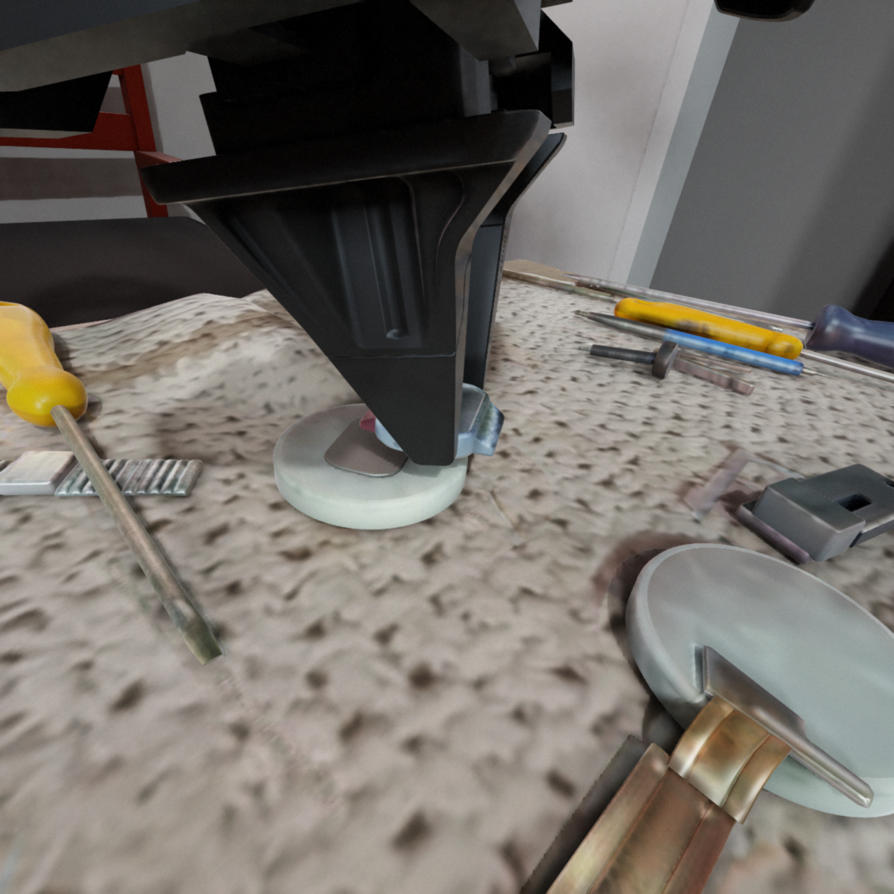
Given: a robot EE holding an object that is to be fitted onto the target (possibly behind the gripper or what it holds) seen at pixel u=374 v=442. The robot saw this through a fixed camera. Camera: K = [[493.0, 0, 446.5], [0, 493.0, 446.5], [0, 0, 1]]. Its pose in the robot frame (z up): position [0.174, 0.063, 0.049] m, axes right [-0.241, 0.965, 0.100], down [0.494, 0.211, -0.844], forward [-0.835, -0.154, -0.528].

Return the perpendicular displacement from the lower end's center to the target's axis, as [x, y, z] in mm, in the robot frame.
[5.0, -16.2, 0.0]
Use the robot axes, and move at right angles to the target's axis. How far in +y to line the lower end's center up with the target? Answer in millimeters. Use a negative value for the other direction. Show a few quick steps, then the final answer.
Move right ≈ -16.9 mm, along [-0.28, 0.96, 0.00]
Move away from the camera ≈ -0.2 mm, along [-0.96, -0.28, 0.00]
y: -16.9 × 0.96 + -0.2 × -0.28 = -16.2 mm
=> -16.2
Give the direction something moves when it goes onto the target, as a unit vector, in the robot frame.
[0.00, 0.00, -1.00]
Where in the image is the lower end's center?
[434, 425]
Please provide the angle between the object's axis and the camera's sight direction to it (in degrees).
60
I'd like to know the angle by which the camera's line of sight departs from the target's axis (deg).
58
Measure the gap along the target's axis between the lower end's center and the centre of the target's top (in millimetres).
7.0
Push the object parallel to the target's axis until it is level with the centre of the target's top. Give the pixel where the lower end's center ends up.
[432, 446]
